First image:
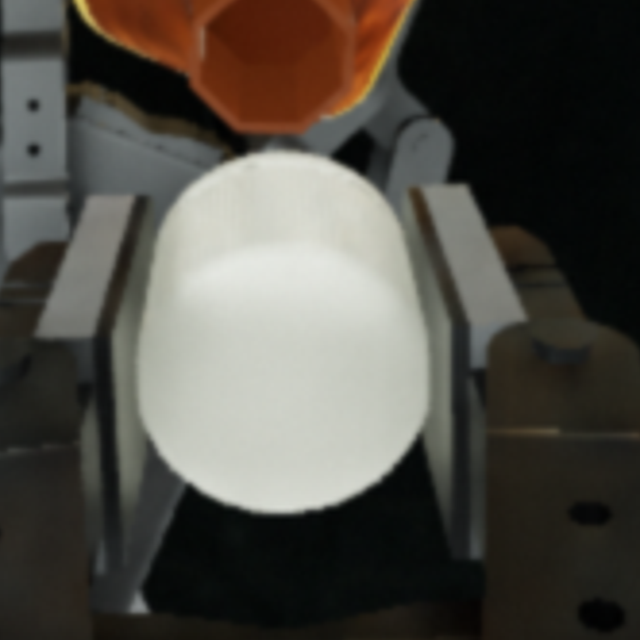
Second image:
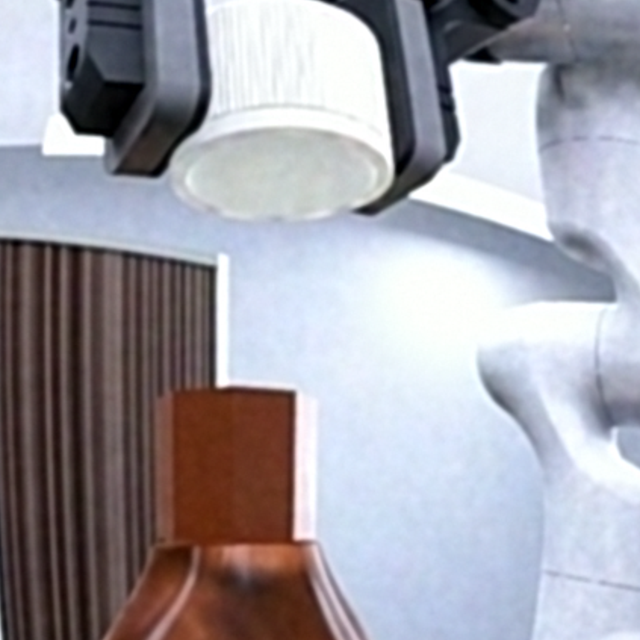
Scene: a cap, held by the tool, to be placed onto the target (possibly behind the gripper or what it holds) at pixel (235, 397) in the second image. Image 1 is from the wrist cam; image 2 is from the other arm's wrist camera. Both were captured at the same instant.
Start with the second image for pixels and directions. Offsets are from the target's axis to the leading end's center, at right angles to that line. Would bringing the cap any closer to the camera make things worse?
Yes
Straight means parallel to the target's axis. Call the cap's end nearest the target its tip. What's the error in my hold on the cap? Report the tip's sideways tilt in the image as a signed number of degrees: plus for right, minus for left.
2.4°
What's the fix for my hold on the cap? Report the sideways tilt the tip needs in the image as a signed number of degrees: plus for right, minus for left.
-2.4°
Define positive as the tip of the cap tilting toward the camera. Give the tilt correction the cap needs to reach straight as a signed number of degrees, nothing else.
-4.4
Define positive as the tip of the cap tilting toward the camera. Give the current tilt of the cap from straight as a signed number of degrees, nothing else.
4.4
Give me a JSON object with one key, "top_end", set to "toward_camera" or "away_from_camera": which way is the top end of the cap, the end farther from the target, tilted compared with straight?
{"top_end": "away_from_camera"}
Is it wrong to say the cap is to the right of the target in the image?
No
